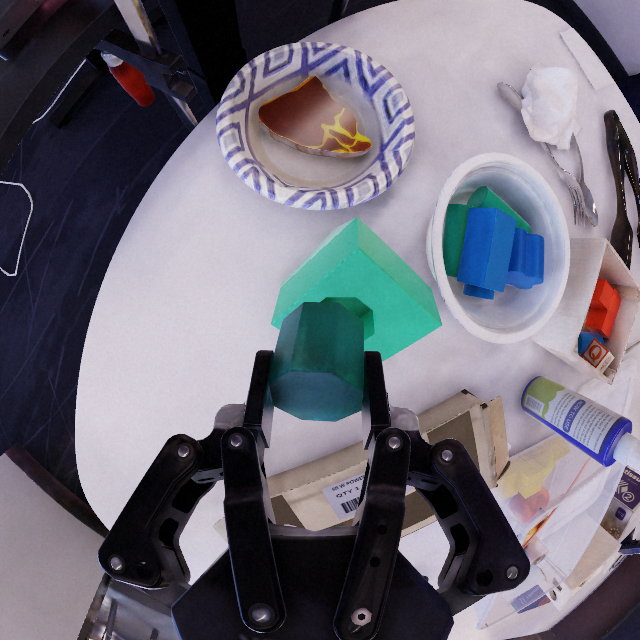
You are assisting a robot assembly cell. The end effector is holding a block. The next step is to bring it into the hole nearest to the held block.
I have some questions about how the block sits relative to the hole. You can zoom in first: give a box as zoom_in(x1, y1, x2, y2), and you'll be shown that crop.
zoom_in(210, 160, 490, 440)
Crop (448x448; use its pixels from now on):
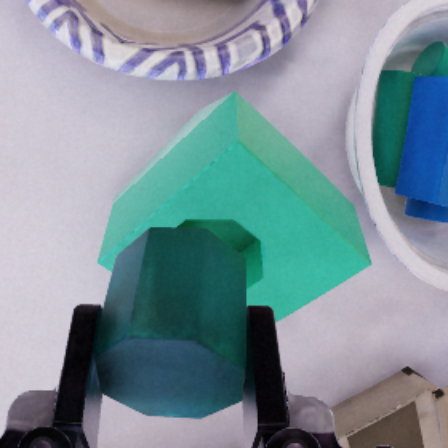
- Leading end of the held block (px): (181, 274)
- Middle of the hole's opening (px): (210, 261)
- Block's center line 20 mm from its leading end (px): (175, 326)
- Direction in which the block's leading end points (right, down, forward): [0.10, -0.69, 0.72]
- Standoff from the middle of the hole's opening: 27.4 mm
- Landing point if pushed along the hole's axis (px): (186, 218)
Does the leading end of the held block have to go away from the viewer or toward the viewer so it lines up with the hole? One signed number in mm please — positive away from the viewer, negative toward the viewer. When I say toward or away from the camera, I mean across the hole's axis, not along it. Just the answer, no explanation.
20.0
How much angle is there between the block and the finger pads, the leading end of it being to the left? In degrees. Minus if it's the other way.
-5
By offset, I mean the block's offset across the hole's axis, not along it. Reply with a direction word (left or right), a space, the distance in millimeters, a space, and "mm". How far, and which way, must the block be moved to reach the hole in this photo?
right 9.4 mm
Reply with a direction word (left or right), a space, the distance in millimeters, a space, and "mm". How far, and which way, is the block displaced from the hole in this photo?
left 9.4 mm
